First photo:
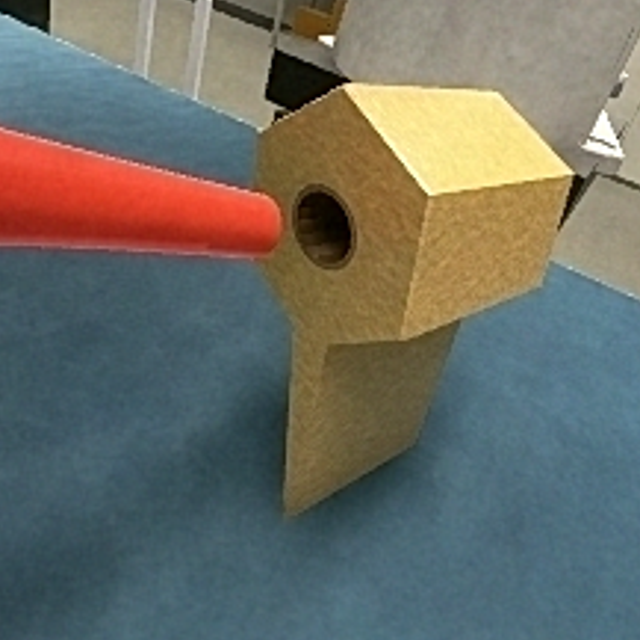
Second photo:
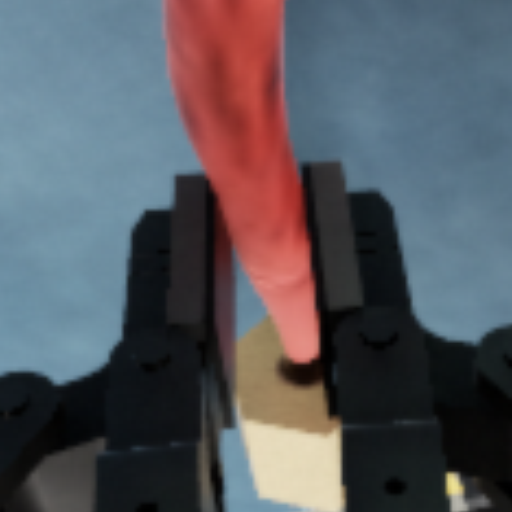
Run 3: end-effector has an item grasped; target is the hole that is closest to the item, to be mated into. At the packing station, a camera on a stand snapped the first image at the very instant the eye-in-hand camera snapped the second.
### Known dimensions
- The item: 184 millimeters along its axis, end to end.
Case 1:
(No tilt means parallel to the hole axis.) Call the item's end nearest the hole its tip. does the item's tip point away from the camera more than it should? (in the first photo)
yes

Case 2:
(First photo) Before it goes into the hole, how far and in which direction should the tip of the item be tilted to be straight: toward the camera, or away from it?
10° toward the camera

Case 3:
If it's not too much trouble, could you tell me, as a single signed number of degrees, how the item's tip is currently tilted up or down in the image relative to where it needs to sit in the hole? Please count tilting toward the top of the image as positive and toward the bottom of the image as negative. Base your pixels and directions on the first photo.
-12°

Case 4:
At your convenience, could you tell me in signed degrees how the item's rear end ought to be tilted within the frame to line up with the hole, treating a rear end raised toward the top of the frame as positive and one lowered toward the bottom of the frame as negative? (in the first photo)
-12°

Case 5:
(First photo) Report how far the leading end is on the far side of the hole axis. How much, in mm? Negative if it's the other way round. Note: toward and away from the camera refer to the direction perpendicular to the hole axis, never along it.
-1

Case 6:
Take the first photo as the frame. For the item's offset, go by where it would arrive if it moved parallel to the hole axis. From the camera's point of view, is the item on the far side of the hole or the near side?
The near side
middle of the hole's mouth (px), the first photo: x=322, y=227
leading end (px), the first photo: x=258, y=226
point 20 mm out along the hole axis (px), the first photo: x=198, y=248
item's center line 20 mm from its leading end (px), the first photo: x=115, y=204
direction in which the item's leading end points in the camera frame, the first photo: [0.62, 0.06, 0.78]
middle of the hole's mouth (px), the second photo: x=305, y=367
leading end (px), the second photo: x=302, y=345
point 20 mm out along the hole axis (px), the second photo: x=299, y=316
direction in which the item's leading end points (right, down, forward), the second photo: [-0.02, 0.25, 0.97]
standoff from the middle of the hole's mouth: 12 mm
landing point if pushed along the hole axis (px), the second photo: x=305, y=373
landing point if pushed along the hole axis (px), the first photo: x=325, y=216

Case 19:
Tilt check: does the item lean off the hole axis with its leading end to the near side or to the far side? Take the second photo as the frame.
far side
